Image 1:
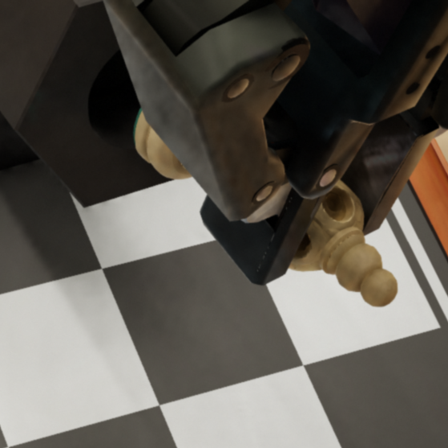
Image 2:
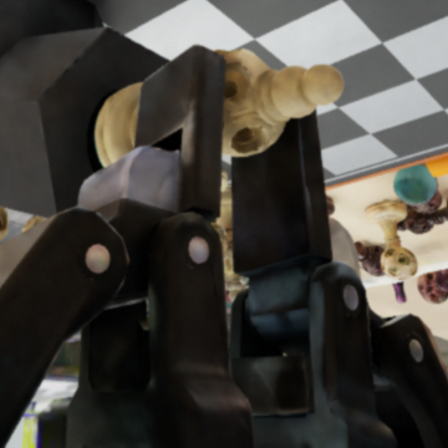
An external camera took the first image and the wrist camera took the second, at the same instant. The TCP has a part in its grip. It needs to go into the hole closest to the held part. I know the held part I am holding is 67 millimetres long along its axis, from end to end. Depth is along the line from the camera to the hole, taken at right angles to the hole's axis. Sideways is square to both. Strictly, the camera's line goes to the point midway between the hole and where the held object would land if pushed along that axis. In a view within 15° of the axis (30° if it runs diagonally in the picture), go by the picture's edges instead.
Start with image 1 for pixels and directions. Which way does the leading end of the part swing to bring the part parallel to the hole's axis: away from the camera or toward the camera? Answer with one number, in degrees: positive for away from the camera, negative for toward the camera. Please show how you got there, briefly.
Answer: If it were straight, the part would be seen about 44° from end-on
It's seen about 59° from end-on
Its back end leans 59 - 44 = 15° away from the camera, so its leading end points toward the camera
=> +15
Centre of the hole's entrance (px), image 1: (146, 92)
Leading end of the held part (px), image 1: (180, 105)
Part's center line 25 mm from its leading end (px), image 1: (255, 173)
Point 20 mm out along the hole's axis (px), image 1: (187, 141)
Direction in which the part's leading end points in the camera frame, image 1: [-0.60, -0.61, 0.51]
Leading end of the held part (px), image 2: (137, 138)
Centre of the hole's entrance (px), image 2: (125, 136)
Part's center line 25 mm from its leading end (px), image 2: (193, 120)
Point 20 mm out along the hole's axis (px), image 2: (176, 140)
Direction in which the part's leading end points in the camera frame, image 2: [-0.54, 0.24, 0.81]
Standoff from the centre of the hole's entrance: 9.2 mm
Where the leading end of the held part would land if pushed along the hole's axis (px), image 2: (115, 137)
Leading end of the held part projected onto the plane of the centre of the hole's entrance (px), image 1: (161, 83)
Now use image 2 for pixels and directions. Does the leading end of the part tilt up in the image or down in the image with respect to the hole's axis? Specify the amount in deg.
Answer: 12° down
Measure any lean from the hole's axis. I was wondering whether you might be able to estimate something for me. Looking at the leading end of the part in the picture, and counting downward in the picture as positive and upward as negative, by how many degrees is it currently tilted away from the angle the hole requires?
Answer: +12°
